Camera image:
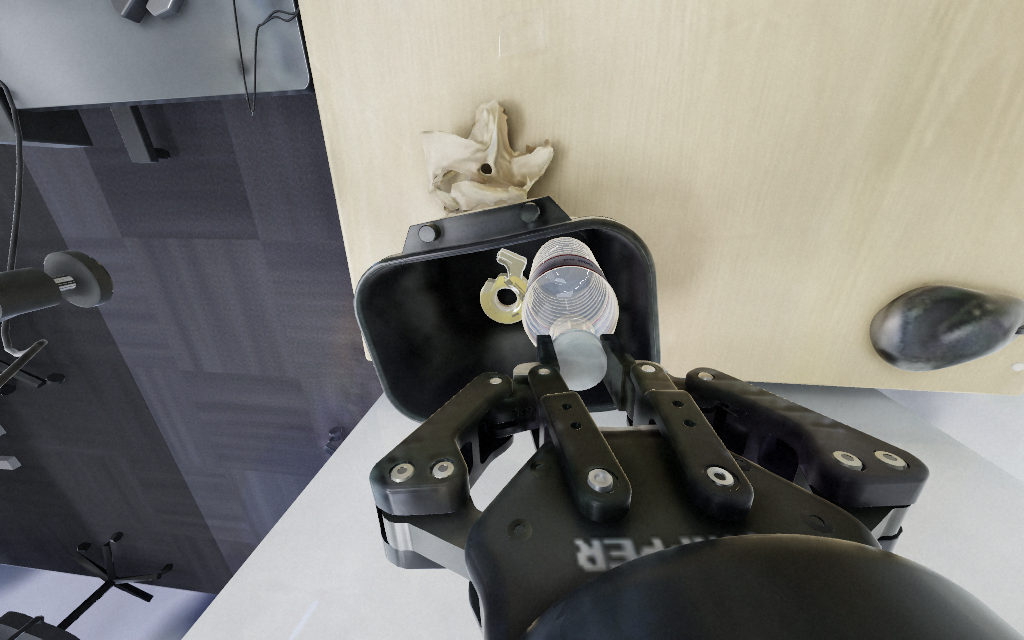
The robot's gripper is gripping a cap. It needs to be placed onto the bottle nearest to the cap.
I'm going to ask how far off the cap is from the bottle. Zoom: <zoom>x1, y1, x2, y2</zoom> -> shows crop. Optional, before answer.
<zoom>510, 290, 620, 400</zoom>
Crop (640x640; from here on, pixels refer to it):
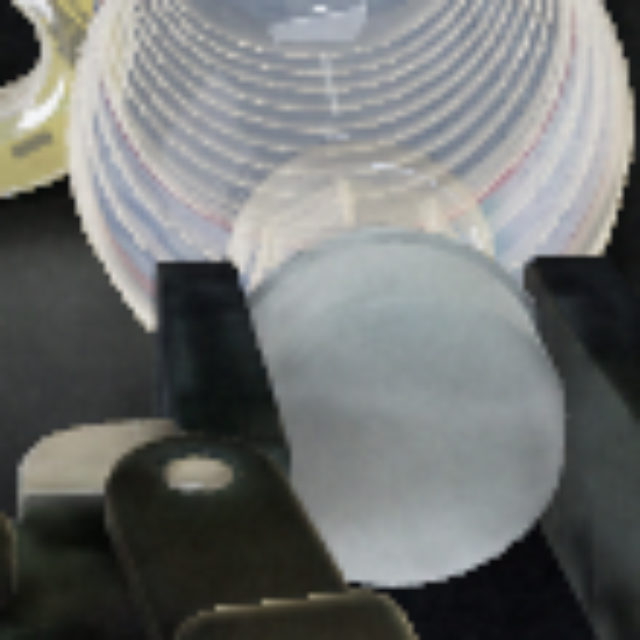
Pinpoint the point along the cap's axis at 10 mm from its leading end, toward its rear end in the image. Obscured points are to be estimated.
(401, 436)
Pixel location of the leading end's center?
(379, 380)
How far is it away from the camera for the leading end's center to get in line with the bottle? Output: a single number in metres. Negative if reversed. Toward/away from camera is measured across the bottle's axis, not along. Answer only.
0.0004
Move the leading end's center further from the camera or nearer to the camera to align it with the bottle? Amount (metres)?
further, 0.0004 m
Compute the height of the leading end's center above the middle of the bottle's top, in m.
0.0117 m
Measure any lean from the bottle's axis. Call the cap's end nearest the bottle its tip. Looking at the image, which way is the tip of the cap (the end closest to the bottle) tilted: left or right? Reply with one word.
left
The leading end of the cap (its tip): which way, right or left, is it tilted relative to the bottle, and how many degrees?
Left, 7°
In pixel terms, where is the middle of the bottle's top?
(366, 324)
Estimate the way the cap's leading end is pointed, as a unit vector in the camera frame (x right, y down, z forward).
[0.00, -0.36, 0.93]
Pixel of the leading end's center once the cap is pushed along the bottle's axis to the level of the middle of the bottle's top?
(372, 320)
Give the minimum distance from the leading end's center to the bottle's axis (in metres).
0.0007 m
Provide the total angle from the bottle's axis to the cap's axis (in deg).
7°
